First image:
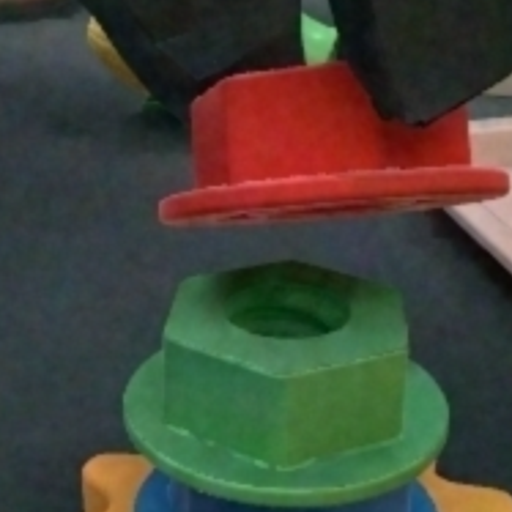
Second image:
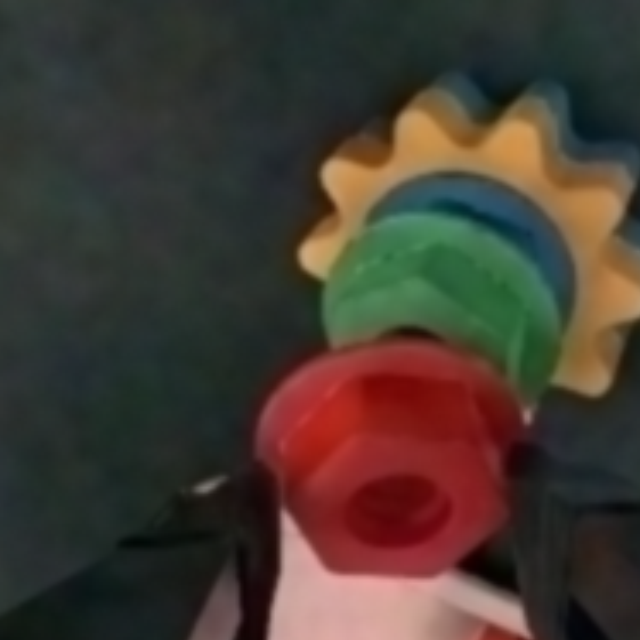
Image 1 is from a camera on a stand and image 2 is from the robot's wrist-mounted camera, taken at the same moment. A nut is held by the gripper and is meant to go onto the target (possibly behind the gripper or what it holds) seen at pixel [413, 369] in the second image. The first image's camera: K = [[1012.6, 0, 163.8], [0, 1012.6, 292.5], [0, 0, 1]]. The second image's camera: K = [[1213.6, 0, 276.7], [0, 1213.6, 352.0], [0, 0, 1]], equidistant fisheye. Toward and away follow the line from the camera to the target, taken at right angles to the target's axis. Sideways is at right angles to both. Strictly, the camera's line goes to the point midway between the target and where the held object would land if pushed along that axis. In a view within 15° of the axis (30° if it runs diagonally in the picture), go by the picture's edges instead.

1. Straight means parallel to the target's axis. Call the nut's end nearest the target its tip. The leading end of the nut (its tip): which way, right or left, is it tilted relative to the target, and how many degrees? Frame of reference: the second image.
Left, 24°
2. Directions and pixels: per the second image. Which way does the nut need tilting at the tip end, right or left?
Right
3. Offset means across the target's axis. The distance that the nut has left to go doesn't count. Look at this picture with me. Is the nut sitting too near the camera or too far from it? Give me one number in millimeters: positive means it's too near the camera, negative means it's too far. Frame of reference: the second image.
-4.3 mm
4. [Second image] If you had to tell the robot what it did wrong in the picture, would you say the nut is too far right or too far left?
I'd say it's too far right.
